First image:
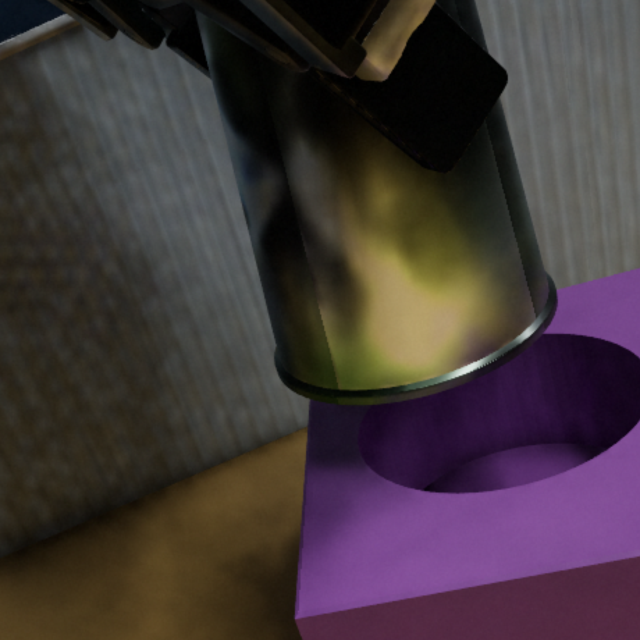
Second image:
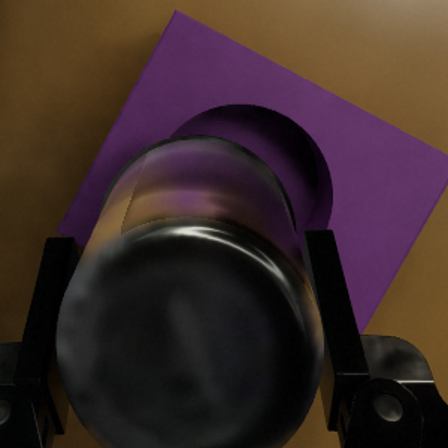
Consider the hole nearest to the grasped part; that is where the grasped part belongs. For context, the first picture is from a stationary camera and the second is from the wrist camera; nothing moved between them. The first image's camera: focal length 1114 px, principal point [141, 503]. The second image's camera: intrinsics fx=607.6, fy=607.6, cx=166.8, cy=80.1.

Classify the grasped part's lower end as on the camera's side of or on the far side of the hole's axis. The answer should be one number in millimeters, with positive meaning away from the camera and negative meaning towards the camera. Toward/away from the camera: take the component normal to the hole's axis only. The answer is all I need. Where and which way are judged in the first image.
+10.3

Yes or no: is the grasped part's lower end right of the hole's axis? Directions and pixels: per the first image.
No

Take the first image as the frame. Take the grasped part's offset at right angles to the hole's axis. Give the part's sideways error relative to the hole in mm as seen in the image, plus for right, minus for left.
-14.7 mm

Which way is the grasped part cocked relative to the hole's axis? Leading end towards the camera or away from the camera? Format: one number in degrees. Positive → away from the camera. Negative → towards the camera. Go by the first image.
+1

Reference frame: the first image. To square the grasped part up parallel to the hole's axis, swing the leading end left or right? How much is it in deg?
Right, 1°
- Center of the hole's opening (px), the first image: [497, 407]
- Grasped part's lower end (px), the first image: [410, 327]
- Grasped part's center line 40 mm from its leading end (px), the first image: [371, 170]
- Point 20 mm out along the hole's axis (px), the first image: [480, 334]
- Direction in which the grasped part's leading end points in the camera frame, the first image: [0.34, 0.79, 0.51]
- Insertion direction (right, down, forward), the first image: [0.36, 0.79, 0.50]
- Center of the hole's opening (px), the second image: [240, 194]
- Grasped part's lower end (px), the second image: [196, 232]
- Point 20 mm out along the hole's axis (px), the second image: [242, 206]
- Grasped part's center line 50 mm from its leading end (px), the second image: [192, 281]
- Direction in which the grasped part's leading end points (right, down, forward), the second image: [0.06, 0.00, 1.00]
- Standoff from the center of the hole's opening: 21.5 mm
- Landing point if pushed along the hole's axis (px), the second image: [198, 217]
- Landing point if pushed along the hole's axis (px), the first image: [431, 402]

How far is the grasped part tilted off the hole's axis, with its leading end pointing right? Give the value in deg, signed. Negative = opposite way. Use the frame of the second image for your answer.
-1

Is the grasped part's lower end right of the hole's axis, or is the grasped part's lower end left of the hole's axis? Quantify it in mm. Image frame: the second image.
Left, 15.6 mm

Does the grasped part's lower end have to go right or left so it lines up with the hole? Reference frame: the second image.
Right
